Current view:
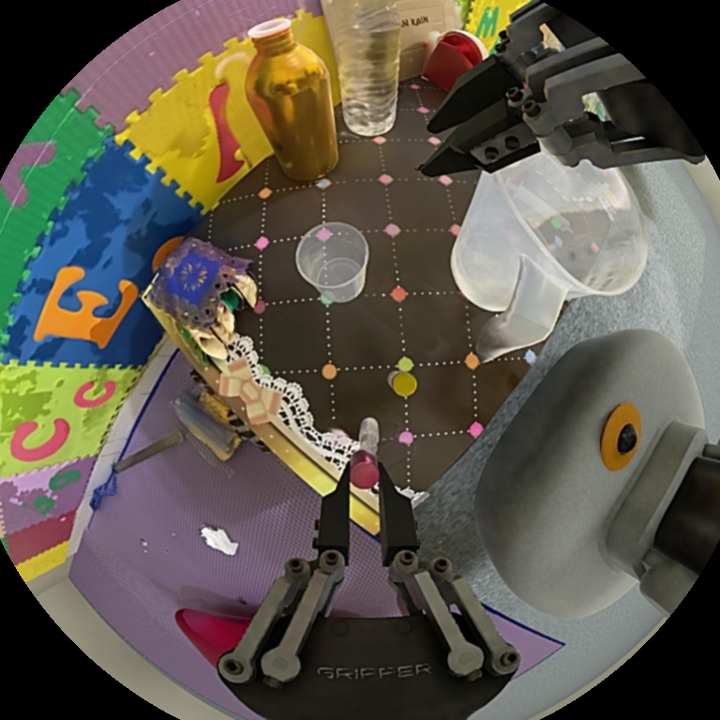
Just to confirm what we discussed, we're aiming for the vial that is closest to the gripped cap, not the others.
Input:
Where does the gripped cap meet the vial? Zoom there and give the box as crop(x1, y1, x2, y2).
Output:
crop(310, 410, 410, 510)
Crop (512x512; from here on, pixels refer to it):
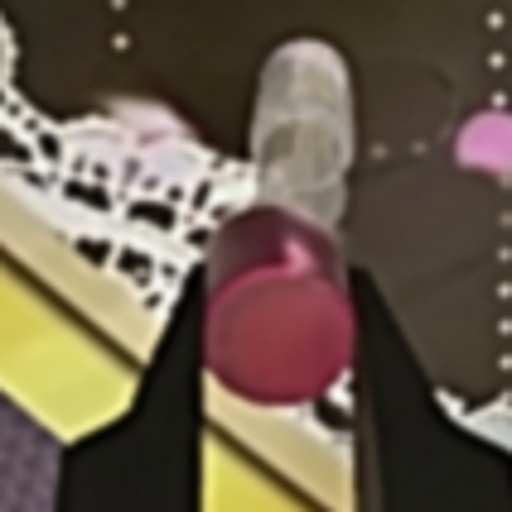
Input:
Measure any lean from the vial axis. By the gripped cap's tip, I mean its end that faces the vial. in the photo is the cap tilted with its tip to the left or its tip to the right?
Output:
left
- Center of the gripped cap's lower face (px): (270, 268)
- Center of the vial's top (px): (300, 196)
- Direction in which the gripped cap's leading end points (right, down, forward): [-0.03, 0.03, 1.00]
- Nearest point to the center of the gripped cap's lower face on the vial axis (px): (298, 265)
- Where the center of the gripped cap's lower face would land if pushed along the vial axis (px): (276, 199)
